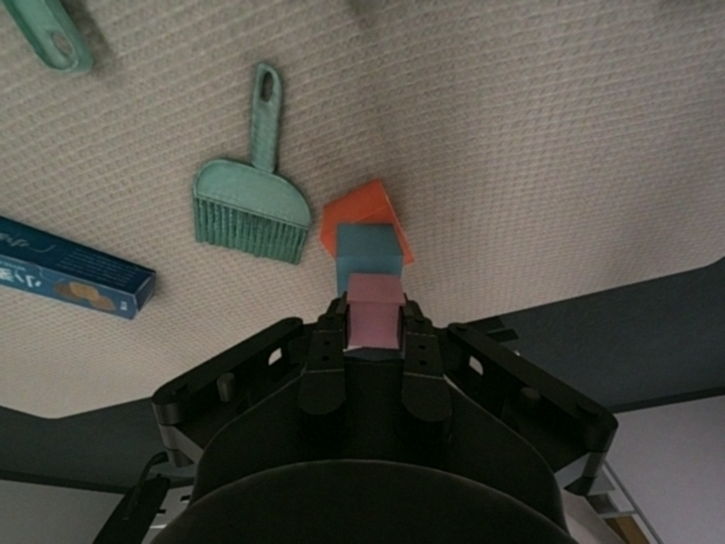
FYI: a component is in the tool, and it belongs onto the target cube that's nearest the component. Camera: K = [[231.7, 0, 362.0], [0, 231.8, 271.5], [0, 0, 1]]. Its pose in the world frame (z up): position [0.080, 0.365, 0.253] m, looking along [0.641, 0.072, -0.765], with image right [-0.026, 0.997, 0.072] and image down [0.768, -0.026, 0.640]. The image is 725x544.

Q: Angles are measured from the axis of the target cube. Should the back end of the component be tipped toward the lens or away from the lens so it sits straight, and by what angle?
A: Away from the lens, 14.8°
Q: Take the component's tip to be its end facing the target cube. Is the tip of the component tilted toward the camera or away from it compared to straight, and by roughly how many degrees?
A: Away from the camera, 14.8°
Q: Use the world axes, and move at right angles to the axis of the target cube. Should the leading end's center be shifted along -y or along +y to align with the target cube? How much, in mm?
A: 2.6 mm -y
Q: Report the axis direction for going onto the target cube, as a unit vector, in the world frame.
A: [0.00, 0.00, -1.00]
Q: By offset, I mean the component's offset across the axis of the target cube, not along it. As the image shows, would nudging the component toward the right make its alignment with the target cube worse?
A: Yes
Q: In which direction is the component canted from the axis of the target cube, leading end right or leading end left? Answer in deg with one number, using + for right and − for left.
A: +5.4
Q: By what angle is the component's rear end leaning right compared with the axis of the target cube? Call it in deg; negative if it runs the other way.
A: -5.4
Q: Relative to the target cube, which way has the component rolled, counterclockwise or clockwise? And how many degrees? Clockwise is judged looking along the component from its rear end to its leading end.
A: 1.2° counterclockwise
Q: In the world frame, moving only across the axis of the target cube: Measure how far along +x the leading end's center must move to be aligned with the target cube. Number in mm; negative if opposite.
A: +0.6
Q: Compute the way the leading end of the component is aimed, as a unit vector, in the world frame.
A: [0.24, 0.13, -0.96]
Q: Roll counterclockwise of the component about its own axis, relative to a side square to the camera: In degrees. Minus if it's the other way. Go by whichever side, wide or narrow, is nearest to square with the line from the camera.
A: -0.5
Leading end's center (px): x=374, y=295
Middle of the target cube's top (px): x=368, y=282
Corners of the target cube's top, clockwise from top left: x=334, y=256, x=405, y=255, x=396, y=302, x=337, y=304
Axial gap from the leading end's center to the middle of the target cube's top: 15.0 mm
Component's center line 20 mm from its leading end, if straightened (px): x=377, y=316
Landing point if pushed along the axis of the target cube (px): x=372, y=281
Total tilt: 15.7°
